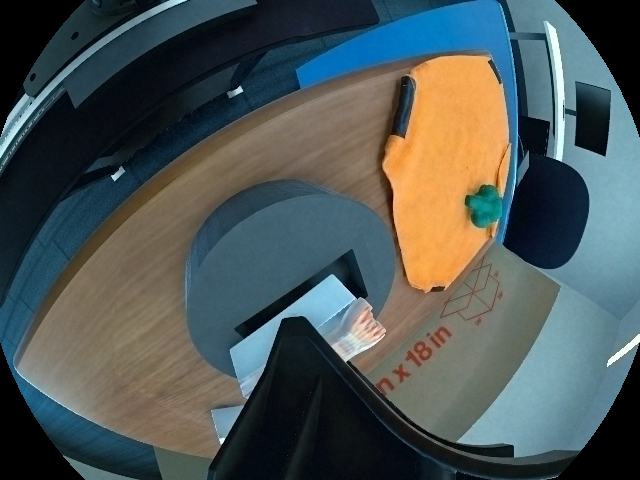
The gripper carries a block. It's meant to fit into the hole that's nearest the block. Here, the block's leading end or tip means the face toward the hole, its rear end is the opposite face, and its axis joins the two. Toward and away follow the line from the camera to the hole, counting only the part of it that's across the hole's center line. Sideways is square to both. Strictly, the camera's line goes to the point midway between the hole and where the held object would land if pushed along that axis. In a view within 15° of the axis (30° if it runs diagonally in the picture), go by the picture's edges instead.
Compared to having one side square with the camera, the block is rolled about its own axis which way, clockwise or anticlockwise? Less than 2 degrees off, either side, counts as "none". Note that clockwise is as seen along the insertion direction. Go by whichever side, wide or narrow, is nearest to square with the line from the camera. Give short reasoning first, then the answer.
Across its leading end, its midline runs from (249, 361) to (344, 291)
Square to the camera, that would run from (242, 356) to (347, 299)
So it's rolled about 12° anticlockwise
So: Anticlockwise
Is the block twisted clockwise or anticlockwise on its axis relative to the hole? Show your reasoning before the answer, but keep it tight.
Across its leading end, its midline runs from (249, 361) to (344, 291)
Matched to the hole, that would run from (246, 359) to (345, 295)
So it's rolled about 5° anticlockwise
So: Anticlockwise
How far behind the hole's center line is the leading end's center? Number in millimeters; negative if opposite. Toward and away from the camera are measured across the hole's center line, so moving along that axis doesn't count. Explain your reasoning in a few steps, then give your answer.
Leading end at (295, 328), hole at (309, 312)
Gap along the axis ≈ 1.8 mm
Pushed straight in, it lands at (294, 326)
Its miss has a component of 4.0 px away from the viewer
Scale that way ≈ 1.17 px/mm
Offset = 4.0 / 1.17 = 3.4 mm
So: 3.4
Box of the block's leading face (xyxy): [228, 272, 353, 370]
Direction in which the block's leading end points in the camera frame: [-0.46, -0.41, 0.79]
